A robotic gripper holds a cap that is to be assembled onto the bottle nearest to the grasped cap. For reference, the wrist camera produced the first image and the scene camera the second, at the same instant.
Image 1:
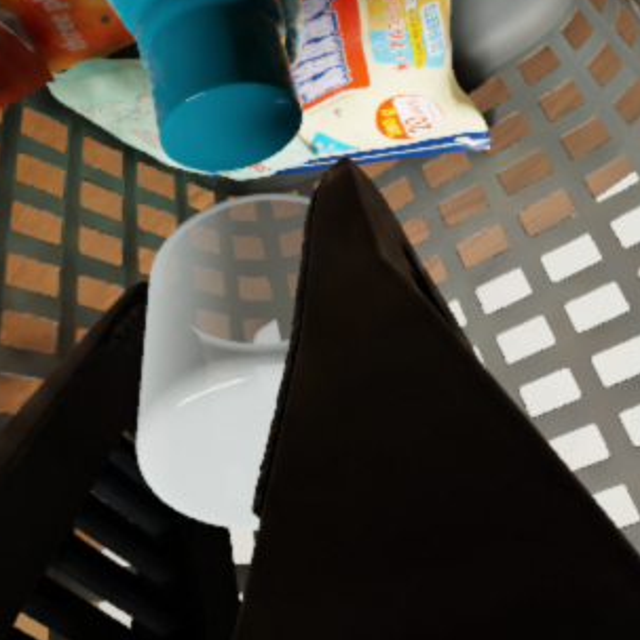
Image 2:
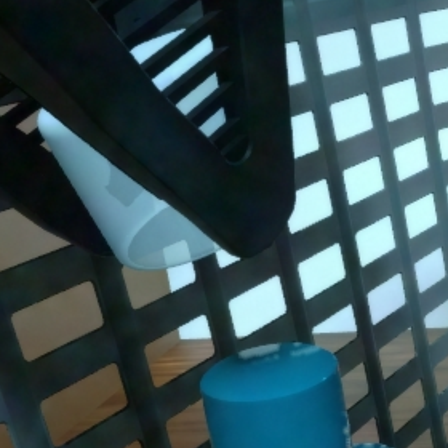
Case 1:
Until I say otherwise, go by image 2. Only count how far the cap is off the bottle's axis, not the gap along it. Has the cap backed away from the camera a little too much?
No

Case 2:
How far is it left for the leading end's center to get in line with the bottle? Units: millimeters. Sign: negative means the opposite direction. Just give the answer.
-5.7

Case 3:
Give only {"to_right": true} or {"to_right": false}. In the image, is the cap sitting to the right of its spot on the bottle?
{"to_right": false}

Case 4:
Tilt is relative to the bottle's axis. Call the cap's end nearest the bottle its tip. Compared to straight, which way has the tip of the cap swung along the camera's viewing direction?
Away from the camera

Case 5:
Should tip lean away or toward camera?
toward

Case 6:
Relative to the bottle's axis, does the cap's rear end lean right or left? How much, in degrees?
left, 15 degrees

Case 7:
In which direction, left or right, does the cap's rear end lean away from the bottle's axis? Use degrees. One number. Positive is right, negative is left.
-15
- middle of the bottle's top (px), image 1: (233, 134)
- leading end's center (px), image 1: (265, 276)
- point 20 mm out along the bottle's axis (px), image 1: (255, 235)
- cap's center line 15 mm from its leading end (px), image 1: (274, 367)
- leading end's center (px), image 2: (206, 216)
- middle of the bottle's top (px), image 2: (268, 366)
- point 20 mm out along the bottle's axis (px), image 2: (248, 263)
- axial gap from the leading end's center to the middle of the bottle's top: 29.7 mm
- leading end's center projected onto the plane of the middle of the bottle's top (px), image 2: (237, 374)
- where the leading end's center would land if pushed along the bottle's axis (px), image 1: (230, 115)
